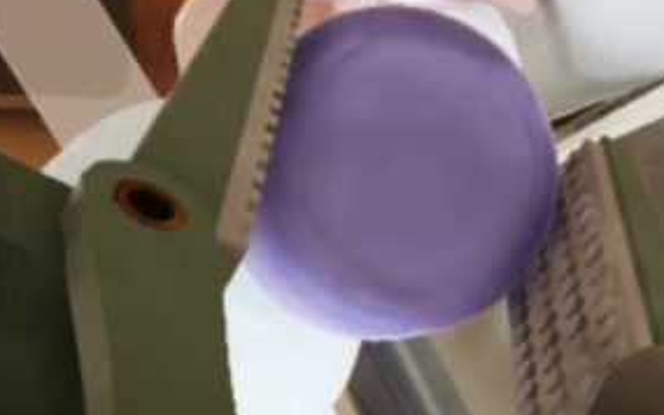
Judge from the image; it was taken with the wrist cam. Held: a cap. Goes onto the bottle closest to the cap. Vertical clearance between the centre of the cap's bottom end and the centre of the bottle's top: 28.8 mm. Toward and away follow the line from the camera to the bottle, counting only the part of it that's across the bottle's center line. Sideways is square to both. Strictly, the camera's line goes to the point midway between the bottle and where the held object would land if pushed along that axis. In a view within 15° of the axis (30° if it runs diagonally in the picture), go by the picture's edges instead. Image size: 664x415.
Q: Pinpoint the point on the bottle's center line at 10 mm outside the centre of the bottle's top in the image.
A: (299, 222)
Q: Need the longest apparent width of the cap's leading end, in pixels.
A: 315 px
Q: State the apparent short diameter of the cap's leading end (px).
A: 296 px
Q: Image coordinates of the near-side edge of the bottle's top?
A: (171, 295)
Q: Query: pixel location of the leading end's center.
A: (373, 182)
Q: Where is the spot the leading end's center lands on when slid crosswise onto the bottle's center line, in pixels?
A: (346, 194)
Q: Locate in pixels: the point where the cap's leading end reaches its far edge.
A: (498, 111)
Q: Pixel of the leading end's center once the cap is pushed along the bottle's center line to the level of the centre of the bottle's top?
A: (301, 223)
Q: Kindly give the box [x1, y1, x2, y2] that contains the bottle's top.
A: [154, 114, 392, 360]
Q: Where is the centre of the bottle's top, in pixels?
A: (277, 234)
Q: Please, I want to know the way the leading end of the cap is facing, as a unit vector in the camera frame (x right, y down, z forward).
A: [-0.25, 0.17, 0.95]
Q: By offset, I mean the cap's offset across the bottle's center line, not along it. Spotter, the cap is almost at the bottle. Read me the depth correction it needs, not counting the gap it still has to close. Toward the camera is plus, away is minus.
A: +4.3 mm
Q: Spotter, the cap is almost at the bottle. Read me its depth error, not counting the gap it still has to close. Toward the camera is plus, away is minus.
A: -4.3 mm
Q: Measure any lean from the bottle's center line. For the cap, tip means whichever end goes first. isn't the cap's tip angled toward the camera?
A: no
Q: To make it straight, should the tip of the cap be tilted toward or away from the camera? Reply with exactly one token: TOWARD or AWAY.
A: TOWARD
